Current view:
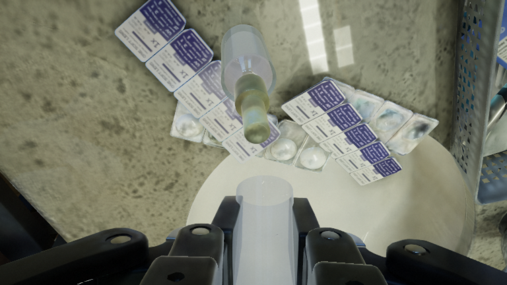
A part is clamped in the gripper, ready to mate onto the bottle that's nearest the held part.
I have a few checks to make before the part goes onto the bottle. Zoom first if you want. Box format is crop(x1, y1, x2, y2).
crop(140, 55, 370, 285)
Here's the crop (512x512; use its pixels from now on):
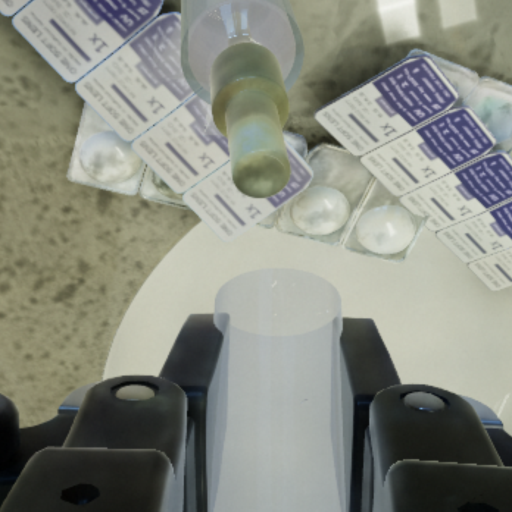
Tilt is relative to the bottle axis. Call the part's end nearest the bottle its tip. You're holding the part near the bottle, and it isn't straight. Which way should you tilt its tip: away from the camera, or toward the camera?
away
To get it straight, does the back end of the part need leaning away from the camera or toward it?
Toward the camera
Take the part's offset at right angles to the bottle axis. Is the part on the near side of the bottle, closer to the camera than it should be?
No
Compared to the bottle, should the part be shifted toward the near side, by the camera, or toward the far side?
Toward the near side, 5 mm.
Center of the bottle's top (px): [261, 176]
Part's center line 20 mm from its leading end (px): [277, 416]
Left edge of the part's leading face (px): [215, 306]
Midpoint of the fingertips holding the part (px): [279, 371]
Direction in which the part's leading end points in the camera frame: [0.03, -0.75, 0.66]
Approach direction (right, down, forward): [-0.07, -0.55, 0.83]
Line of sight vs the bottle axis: 32.4°
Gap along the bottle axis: 33 mm
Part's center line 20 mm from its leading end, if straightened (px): [291, 396]
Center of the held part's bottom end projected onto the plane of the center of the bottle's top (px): [262, 197]
